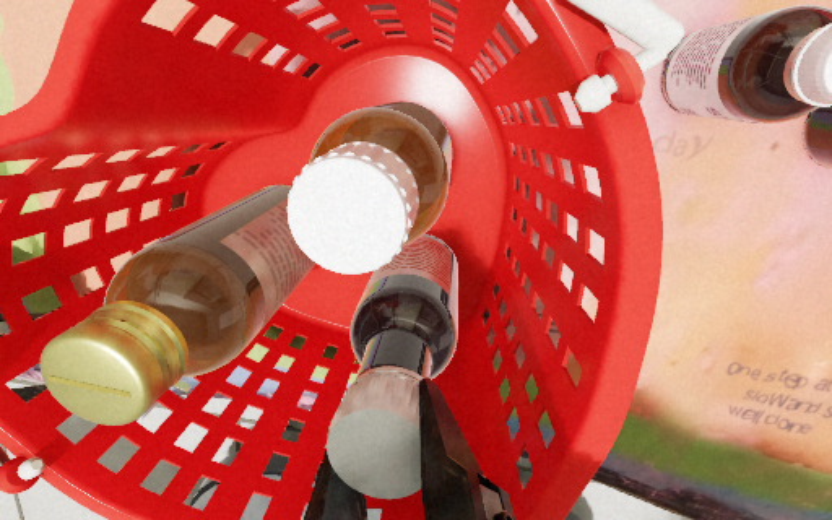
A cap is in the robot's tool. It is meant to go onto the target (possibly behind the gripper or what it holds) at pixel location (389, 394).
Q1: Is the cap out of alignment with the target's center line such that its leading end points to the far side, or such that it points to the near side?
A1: Far side

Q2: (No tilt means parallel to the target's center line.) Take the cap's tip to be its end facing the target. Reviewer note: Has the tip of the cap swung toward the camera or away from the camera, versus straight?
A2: The tip has swung 4.0° away from the camera.

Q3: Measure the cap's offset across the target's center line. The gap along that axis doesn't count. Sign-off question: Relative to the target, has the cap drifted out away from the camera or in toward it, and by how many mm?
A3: Out away from the camera, 3 mm

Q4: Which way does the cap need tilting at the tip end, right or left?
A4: Left

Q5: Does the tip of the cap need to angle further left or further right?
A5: Further left
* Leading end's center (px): [394, 408]
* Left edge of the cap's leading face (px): [348, 395]
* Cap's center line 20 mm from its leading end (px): [380, 453]
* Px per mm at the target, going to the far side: 2.4
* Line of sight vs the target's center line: 41.2°
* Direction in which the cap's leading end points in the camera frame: [0.16, -0.30, 0.94]
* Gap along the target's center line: 3 mm
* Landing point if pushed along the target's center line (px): [395, 402]
